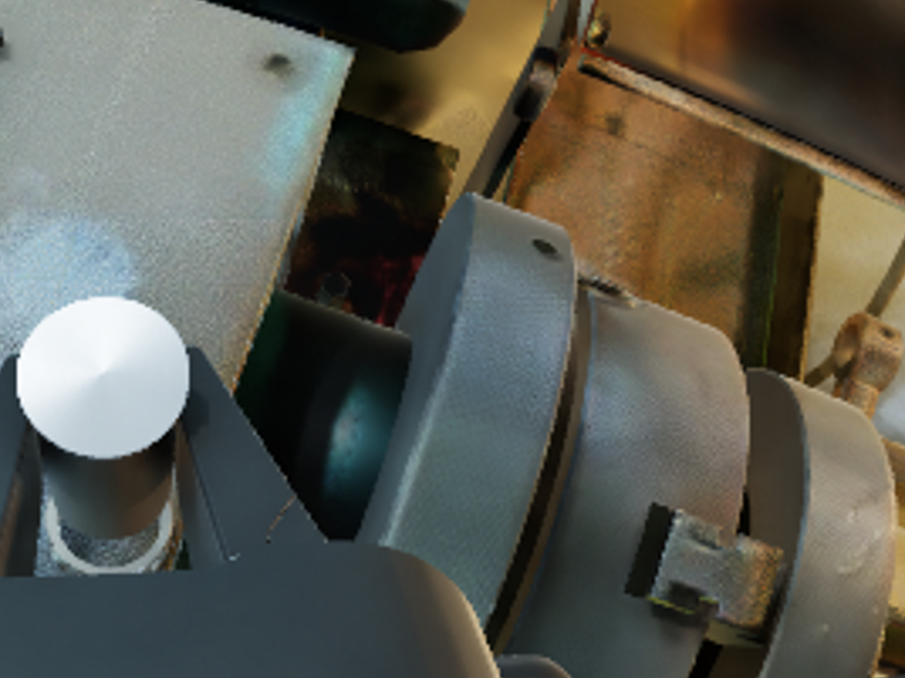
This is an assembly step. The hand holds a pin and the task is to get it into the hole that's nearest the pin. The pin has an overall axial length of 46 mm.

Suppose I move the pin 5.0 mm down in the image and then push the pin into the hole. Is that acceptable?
Not yet. That move goes the wrong way. Move the pin 5.0 mm up in the image. Then guide it straight in.
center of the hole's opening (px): (109, 516)
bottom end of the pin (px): (110, 480)
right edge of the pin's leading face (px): (172, 480)
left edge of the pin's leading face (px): (48, 480)
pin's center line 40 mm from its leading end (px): (104, 390)
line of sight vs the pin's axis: 17°
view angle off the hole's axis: 16°
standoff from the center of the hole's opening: 39.6 mm
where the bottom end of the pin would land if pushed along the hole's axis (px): (110, 541)
